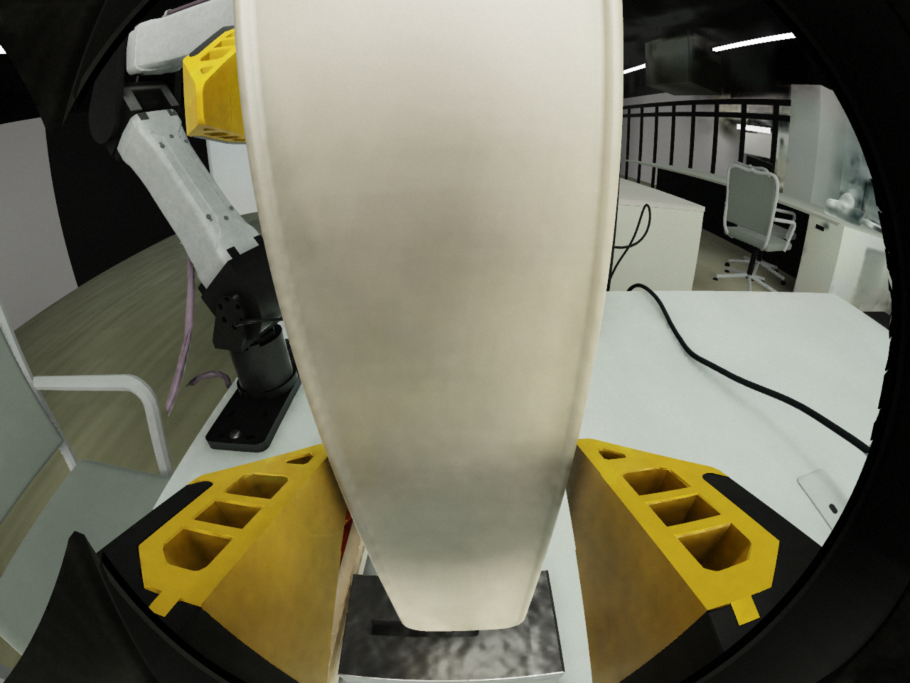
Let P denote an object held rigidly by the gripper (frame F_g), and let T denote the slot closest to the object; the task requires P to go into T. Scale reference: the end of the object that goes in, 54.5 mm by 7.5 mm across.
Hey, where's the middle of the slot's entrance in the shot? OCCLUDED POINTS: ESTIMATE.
(422, 628)

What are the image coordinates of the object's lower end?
(463, 624)

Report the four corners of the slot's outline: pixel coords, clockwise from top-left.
(368, 617), (478, 618), (479, 636), (366, 634)

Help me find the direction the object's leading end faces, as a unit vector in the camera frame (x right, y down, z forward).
[0.04, 0.84, 0.54]

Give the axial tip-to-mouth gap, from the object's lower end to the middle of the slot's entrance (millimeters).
17 mm

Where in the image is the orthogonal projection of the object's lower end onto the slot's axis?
(419, 617)

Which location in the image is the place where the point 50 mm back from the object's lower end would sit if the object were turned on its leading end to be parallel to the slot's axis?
(460, 579)

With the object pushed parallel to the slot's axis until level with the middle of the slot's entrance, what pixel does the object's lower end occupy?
(464, 635)

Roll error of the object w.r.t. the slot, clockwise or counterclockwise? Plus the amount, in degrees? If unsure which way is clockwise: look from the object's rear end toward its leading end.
Clockwise, 0.1°

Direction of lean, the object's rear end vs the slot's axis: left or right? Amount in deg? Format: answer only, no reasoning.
Left, 0.8°

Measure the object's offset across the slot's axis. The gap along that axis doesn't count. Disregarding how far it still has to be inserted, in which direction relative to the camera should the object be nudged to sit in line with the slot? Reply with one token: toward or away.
away

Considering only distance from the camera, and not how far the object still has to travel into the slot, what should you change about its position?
Move it farther from the camera

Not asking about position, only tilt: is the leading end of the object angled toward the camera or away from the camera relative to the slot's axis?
Away

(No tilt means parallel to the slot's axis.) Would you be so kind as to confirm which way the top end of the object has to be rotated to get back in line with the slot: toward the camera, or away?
Away

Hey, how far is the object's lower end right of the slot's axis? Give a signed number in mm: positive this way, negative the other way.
20
